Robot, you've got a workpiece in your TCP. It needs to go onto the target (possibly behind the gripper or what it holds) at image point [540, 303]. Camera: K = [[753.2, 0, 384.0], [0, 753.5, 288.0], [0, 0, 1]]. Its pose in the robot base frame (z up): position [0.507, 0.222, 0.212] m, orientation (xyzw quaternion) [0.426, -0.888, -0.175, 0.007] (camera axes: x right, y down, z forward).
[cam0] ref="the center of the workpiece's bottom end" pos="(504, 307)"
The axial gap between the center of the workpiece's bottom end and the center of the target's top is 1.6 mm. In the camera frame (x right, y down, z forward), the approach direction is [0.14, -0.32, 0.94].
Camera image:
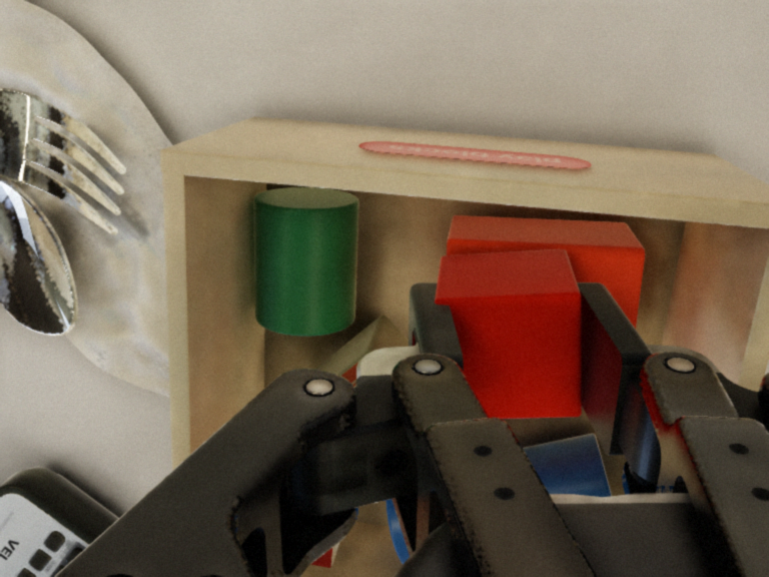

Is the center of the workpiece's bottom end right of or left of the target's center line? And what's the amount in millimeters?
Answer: 9 mm left
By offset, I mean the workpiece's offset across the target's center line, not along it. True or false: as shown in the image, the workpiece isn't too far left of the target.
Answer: False
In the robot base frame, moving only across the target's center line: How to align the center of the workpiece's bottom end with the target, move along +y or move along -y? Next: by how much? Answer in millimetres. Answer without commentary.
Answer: 7 mm -y
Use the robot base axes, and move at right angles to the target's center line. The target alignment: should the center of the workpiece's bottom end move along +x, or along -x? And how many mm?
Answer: 5 mm -x
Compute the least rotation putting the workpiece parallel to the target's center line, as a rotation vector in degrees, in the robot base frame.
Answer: [1, 3, 0]
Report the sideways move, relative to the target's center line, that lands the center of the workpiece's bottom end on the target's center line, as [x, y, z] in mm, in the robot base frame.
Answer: [-4.8, -7.1, 0.0]
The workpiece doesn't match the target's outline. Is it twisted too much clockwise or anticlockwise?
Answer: anticlockwise
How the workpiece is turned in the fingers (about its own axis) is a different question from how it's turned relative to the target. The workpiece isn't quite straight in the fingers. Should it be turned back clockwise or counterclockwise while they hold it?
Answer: It should be turned back clockwise, 6 degrees.
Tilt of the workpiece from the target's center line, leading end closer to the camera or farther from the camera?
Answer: closer
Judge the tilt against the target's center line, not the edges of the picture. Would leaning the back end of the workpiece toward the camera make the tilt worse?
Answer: No
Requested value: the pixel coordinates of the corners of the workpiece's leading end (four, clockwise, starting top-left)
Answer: (440, 254), (566, 247), (567, 357), (448, 361)
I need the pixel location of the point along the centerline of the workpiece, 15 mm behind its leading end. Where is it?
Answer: (507, 332)
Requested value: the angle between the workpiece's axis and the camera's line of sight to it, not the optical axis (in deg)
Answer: 23
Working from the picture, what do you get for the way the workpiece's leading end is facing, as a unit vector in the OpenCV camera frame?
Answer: [0.12, -0.37, 0.92]
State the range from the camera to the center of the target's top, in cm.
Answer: 19.0 cm
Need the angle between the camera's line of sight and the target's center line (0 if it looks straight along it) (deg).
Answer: 20
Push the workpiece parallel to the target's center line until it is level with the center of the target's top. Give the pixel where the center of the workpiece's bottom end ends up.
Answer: (504, 304)
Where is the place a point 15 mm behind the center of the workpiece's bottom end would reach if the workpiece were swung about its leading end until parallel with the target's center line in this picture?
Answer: (505, 329)
